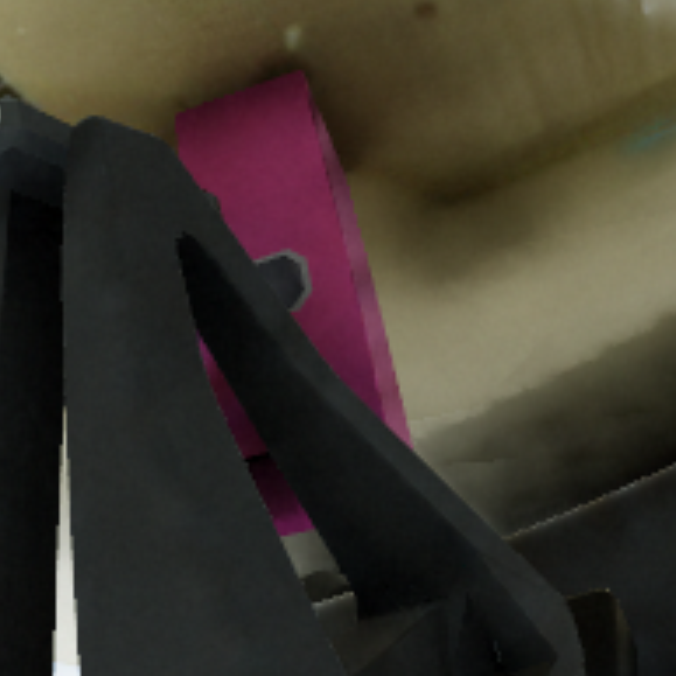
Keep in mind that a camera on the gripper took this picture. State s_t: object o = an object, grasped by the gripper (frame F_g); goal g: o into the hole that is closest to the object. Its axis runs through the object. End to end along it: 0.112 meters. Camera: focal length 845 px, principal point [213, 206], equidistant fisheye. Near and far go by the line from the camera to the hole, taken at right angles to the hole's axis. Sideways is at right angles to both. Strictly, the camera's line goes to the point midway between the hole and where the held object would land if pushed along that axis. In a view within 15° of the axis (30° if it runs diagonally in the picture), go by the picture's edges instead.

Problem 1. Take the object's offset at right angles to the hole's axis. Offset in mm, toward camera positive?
1.4 mm
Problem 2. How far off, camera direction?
1.4 mm too close to the camera.
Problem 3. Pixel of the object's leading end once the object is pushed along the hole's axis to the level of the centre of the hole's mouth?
[250, 304]
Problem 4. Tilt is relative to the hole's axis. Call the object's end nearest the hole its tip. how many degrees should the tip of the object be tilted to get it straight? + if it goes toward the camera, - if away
+10.6°
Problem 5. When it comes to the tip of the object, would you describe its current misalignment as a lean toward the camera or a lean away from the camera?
Away
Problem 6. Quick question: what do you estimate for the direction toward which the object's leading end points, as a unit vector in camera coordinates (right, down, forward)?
[0.57, 0.26, 0.78]
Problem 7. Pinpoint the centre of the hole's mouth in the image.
[262, 288]
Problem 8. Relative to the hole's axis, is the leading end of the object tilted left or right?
right
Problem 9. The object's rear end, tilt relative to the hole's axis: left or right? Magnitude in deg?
left, 20.4 degrees
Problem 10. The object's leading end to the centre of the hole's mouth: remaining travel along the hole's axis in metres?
0.0203 m
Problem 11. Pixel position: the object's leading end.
[198, 225]
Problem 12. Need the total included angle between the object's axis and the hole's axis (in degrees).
22.9 degrees
